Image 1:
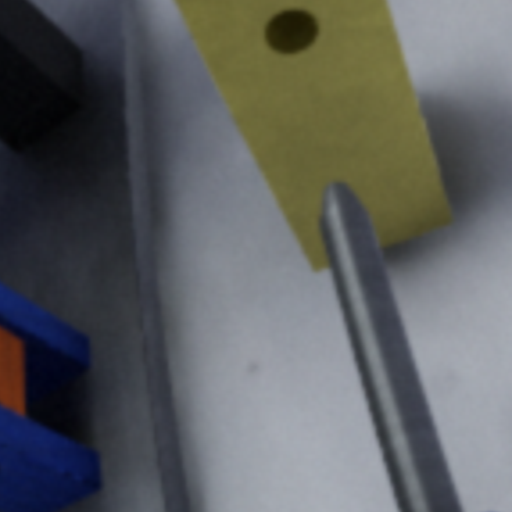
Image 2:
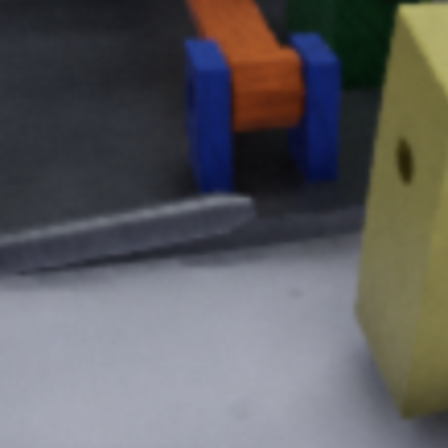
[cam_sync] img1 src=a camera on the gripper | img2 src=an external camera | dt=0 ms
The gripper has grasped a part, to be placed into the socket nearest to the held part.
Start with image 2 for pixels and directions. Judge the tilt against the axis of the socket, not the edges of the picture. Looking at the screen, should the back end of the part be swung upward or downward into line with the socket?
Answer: upward

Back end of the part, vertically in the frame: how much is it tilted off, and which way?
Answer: 4°, down

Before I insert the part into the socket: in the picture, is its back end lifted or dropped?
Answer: Dropped

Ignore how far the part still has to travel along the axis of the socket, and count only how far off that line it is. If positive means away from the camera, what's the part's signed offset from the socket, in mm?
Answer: +4.6 mm

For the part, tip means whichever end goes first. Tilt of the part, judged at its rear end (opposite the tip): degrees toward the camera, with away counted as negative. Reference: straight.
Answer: -6°

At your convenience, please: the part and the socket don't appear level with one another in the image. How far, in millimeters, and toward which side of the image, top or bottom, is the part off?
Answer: Toward the bottom, 4.0 mm

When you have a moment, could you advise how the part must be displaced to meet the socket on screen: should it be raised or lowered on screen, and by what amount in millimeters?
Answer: Raised, 4.0 mm
